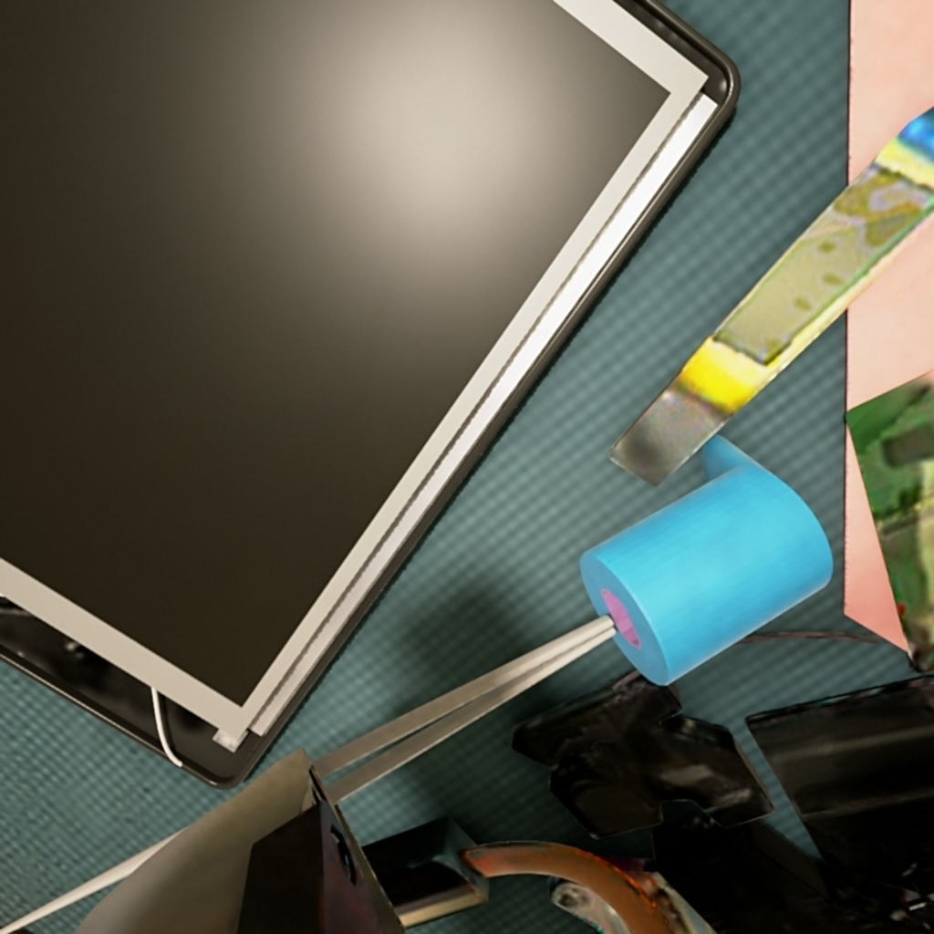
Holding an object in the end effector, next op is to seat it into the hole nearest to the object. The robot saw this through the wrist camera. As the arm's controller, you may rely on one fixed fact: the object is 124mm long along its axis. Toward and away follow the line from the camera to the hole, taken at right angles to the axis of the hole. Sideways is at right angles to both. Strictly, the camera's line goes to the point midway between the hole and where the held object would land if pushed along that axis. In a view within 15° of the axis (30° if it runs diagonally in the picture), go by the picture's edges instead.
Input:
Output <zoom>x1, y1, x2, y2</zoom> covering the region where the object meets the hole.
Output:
<zoom>480, 510, 680, 710</zoom>
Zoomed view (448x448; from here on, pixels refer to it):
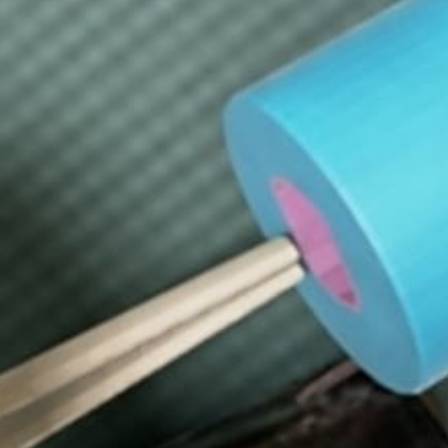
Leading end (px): [292, 256]
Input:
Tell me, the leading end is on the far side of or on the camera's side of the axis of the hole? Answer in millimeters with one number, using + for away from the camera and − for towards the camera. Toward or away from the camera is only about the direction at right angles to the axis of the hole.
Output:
-5
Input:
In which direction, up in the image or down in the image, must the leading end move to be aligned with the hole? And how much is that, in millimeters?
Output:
0 mm
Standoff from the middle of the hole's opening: 3 mm
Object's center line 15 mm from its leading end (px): [135, 344]
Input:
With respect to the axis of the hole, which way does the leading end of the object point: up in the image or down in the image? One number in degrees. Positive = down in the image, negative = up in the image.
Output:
1
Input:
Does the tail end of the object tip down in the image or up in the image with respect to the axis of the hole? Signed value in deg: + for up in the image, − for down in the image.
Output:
1
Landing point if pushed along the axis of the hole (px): [328, 235]
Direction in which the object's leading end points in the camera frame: [0.89, -0.43, 0.18]
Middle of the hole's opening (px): [314, 243]
